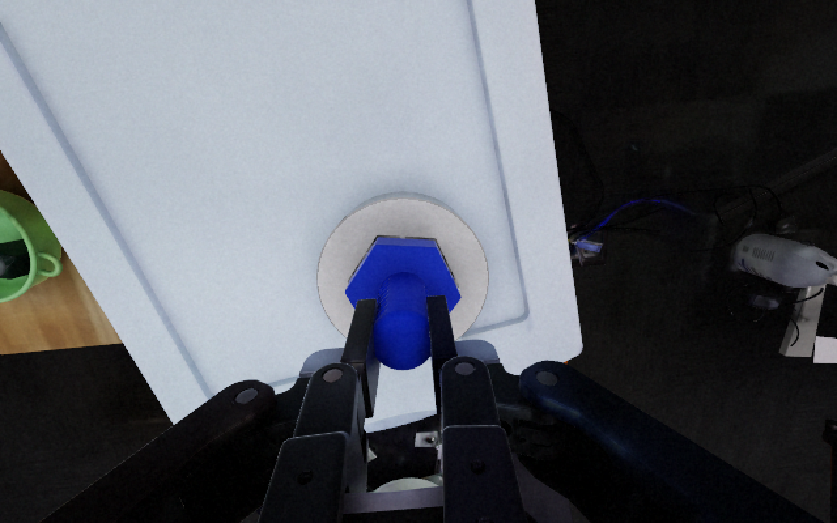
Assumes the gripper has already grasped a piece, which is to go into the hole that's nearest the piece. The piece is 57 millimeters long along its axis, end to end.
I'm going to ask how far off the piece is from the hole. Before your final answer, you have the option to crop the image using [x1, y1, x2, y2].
[300, 190, 510, 400]
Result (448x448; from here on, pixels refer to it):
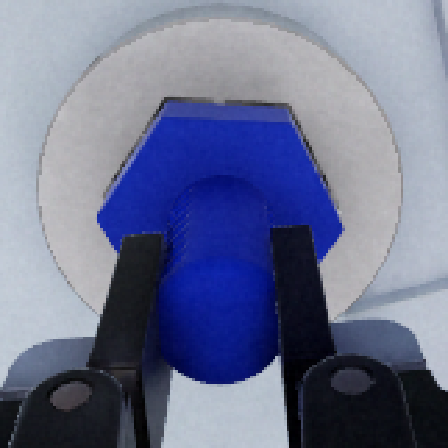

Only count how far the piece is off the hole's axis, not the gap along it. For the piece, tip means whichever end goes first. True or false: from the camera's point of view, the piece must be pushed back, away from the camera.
True

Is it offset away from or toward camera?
Toward

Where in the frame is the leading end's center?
(221, 201)

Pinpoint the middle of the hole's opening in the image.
(221, 201)

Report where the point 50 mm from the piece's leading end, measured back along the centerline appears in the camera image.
(221, 313)

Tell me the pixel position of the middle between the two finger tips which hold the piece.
(223, 282)

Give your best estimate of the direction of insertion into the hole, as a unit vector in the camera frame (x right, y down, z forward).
[-0.04, -0.31, 0.95]

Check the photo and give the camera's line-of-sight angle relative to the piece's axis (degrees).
21°

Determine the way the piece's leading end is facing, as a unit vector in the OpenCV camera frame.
[-0.04, -0.30, 0.95]

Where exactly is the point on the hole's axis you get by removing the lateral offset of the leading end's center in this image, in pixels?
(221, 219)

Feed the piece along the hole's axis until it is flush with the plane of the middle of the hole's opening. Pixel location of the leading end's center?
(221, 183)

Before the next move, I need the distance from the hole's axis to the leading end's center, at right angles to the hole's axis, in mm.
4.5 mm
